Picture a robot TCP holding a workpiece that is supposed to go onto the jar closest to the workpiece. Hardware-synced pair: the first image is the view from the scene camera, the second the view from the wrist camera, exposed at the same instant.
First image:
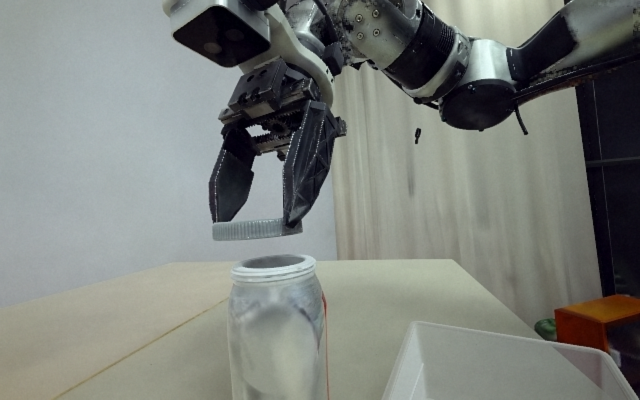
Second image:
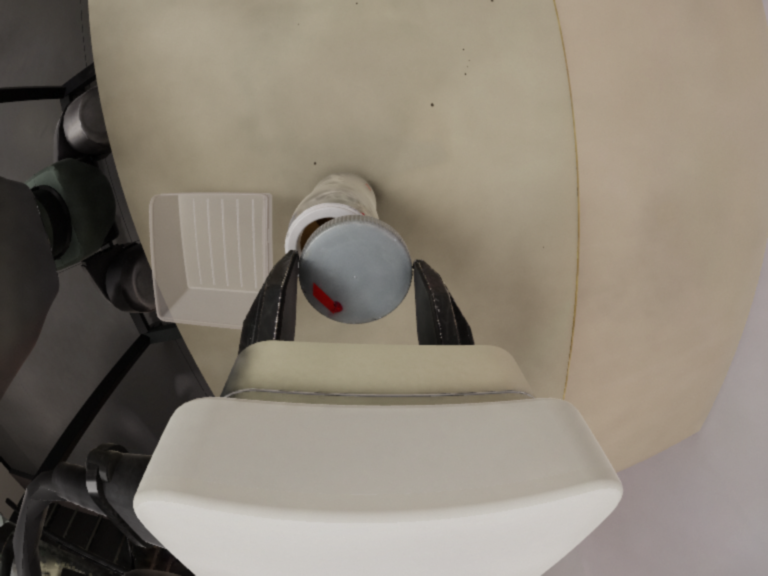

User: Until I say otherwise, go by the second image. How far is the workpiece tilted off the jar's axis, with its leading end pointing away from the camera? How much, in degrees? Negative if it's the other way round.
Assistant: -0.7
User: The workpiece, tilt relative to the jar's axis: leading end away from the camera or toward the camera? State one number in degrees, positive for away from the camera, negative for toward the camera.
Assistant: -0.7
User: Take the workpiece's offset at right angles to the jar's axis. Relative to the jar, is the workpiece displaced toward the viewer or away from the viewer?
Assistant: Away from the viewer
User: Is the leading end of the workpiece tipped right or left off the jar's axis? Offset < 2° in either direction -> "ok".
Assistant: ok
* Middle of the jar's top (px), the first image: (274, 261)
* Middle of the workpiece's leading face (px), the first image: (259, 235)
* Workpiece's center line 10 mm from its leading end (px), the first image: (258, 218)
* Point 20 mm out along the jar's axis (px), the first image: (272, 224)
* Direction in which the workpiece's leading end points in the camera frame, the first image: [0.08, 1.00, -0.06]
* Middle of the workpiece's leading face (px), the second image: (355, 268)
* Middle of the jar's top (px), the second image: (329, 250)
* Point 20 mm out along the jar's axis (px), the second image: (325, 266)
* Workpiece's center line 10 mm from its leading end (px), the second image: (355, 277)
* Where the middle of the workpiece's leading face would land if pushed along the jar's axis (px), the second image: (356, 258)
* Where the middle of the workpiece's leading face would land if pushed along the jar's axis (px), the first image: (260, 258)
